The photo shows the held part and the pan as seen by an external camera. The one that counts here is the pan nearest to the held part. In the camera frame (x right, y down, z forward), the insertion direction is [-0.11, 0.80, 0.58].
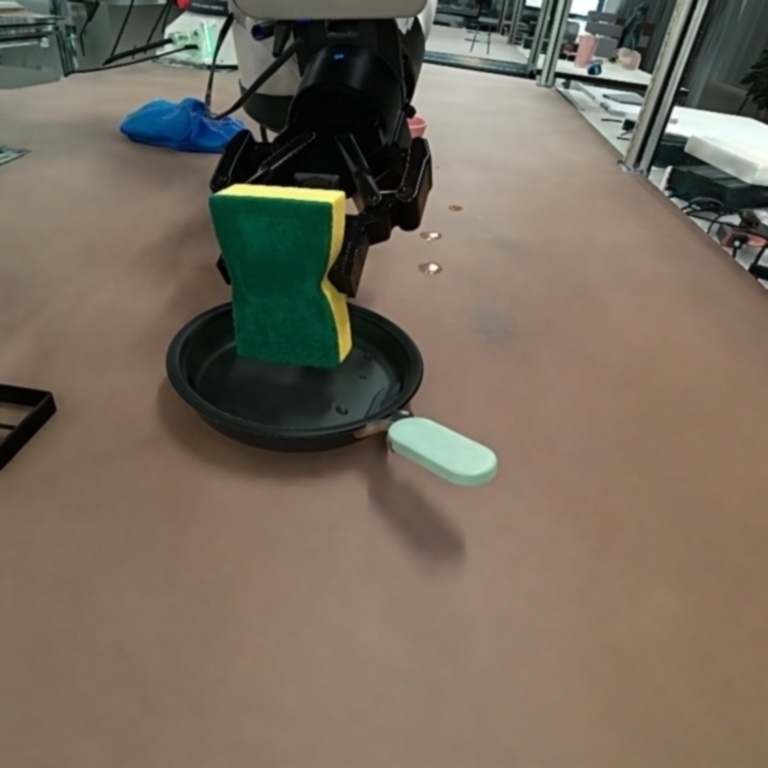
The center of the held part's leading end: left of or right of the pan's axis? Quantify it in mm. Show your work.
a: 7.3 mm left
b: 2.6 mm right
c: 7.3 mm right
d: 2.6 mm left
Lower end at (289, 353), pan at (300, 351)
Gap along the axis ≈ 3.4 mm
Pushed straight in, it lands at (288, 358)
Its miss has a component of 11.3 px left
Scale that way ≈ 1.54 px/mm
Offset = 11.3 / 1.54 = 7.3 mm
Final answer: a
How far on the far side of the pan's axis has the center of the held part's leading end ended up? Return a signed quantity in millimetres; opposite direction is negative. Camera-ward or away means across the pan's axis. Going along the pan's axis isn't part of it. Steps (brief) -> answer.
Lower end at (289, 353), pan at (300, 351)
Gap along the axis ≈ 3.4 mm
Pushed straight in, it lands at (288, 358)
Its miss has a component of 6.8 px closer to the camera
Scale that way ≈ 0.84 px/mm
Offset = 6.8 / 0.84 = 8.1 mm
Final answer: -8.1
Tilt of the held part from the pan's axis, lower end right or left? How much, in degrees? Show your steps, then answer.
Lower end at (289, 353)
50 mm back along its center line: (281, 281)
If it were straight, that would be at (290, 283)
The difference has a component of 9.0 px left
At about 1.71 px/mm, that's 9.0 / 1.71 = 5.3 mm
Its upper end leans asin(5.3 / 50) = 6° that way, so its lower end points right
Final answer: 6° right
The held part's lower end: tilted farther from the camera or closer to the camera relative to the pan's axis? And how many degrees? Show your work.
If it were straight, the held part would be seen about 57° from end-on
It's seen about 60° from end-on
Its upper end leans 60 - 57 = 3° farther from the camera, so its lower end points closer to the camera
Final answer: 3° closer
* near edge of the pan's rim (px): (299, 428)
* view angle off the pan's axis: 57°
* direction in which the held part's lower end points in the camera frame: [0.00, 0.83, 0.56]
